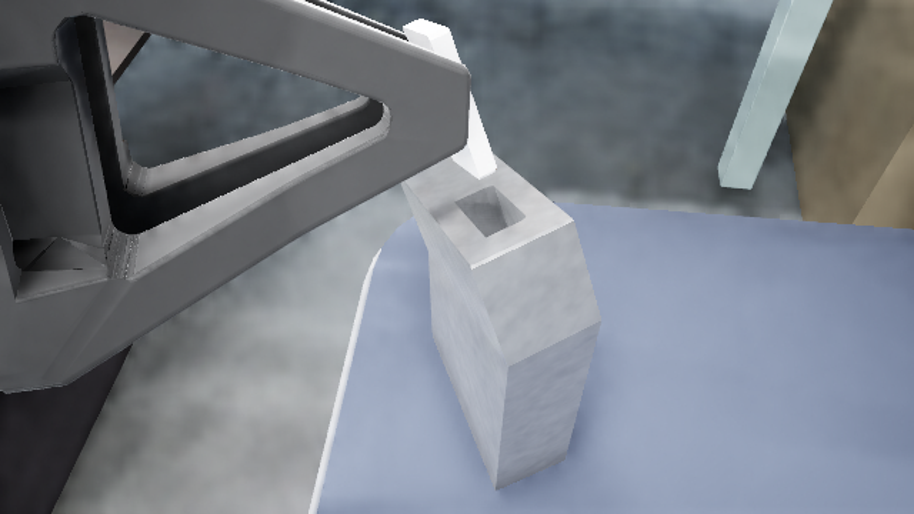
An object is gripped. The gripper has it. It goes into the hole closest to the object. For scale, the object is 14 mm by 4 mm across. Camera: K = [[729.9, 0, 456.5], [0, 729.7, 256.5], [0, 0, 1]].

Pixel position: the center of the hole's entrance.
(489, 209)
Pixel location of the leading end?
(475, 165)
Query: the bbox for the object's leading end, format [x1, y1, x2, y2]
[452, 151, 499, 180]
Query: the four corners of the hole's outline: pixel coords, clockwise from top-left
(454, 202), (492, 184), (528, 217), (485, 237)
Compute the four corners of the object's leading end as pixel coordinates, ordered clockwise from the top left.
(452, 160), (469, 151), (499, 171), (481, 180)
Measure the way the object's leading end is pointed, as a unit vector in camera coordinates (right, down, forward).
[0.33, 0.80, 0.51]
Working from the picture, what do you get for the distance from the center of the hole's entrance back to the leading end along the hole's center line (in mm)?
9.1 mm
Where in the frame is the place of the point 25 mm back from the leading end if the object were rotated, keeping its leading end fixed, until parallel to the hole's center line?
(432, 41)
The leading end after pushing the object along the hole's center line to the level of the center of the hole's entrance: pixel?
(488, 205)
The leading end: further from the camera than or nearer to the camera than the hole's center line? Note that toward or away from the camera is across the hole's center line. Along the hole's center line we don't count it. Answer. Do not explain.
further
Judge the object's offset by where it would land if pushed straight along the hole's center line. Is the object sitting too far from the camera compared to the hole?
Yes
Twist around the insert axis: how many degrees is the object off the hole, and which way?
4°, counterclockwise
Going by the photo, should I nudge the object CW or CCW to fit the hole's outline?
Nudge it 4° CW.
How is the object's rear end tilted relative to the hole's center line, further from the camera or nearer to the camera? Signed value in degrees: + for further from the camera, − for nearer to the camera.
-1
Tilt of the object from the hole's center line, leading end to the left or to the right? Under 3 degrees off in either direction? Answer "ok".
ok
